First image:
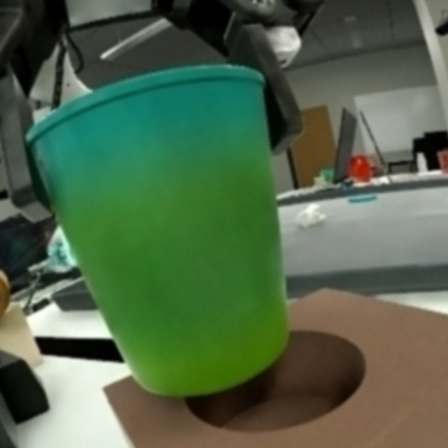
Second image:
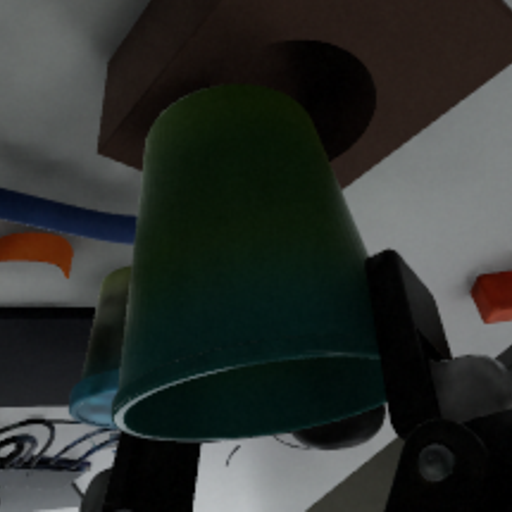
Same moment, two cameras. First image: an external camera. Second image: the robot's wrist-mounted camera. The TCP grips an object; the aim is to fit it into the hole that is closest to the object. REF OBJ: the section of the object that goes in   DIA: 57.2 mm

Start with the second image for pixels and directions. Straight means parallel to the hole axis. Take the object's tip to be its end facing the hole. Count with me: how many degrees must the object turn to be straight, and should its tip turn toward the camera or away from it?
4 degrees, away from the camera.
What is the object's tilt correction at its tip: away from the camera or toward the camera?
The tip needs 4° away from the camera.
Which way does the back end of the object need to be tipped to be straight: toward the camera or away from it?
The back end needs to be tipped toward the camera.
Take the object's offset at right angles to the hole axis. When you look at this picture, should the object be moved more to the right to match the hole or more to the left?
right
